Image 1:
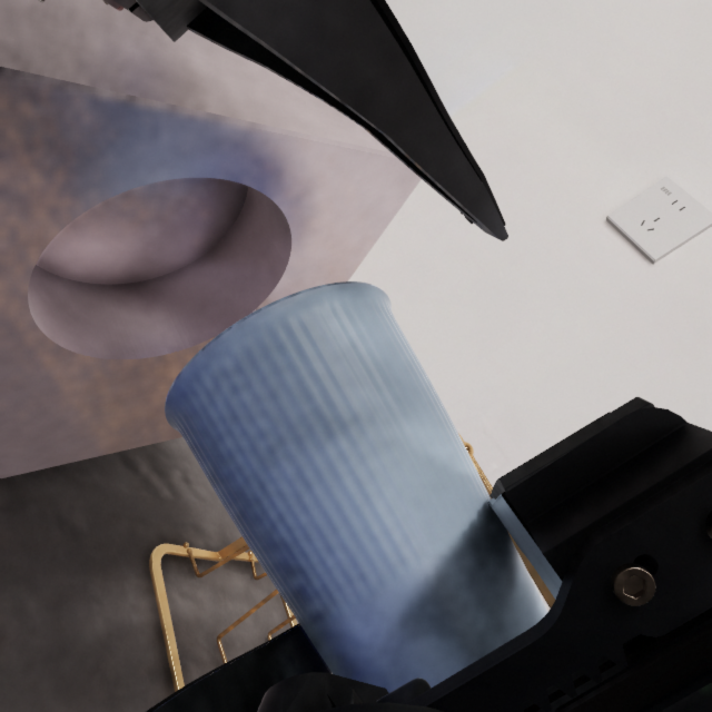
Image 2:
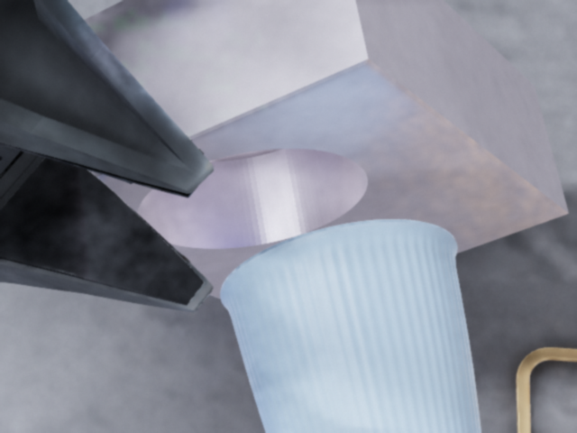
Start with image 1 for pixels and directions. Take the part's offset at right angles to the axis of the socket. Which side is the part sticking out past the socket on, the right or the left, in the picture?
right
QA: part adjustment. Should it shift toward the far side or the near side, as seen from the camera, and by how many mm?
Near side, 18.3 mm
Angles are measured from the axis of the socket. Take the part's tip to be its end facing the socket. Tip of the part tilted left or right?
Left
